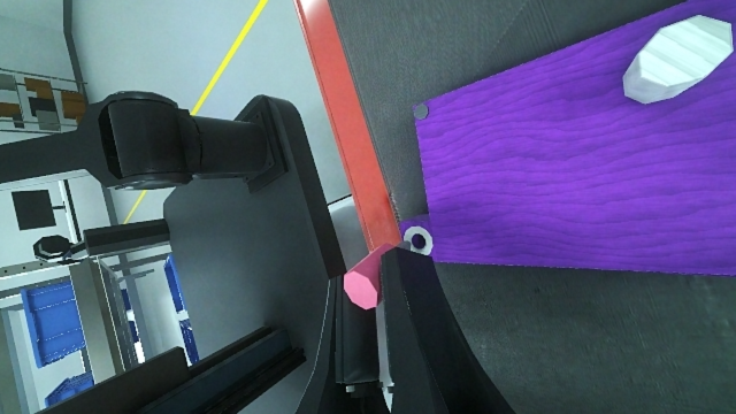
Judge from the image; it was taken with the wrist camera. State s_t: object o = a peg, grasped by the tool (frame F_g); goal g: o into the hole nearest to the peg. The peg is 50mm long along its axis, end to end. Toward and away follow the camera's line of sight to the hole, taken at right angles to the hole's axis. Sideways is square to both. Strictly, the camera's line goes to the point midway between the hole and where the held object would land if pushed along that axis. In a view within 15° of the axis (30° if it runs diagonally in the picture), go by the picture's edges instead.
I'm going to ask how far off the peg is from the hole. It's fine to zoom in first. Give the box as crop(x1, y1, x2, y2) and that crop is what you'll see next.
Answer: crop(340, 170, 460, 290)
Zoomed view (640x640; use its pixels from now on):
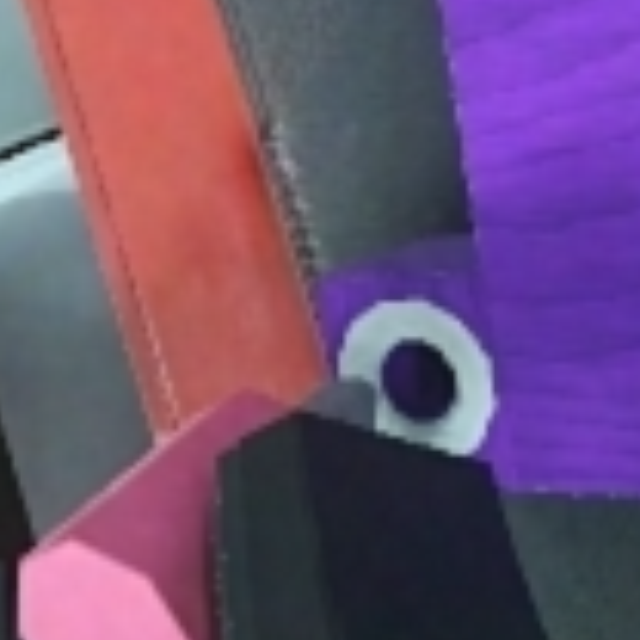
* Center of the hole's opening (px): (413, 383)
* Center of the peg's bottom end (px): (362, 393)
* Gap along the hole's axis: 4 mm
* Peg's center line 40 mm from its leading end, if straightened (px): (145, 505)
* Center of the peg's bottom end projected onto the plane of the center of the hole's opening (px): (377, 385)

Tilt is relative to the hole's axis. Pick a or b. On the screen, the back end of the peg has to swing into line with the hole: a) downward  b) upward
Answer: b

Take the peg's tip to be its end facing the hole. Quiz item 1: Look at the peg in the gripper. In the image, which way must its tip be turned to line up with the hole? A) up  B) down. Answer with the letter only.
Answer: B

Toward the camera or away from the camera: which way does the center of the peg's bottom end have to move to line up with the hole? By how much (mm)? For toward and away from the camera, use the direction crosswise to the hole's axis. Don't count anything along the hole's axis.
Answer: Toward, 4 mm

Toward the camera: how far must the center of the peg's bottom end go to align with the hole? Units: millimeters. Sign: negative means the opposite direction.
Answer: +4
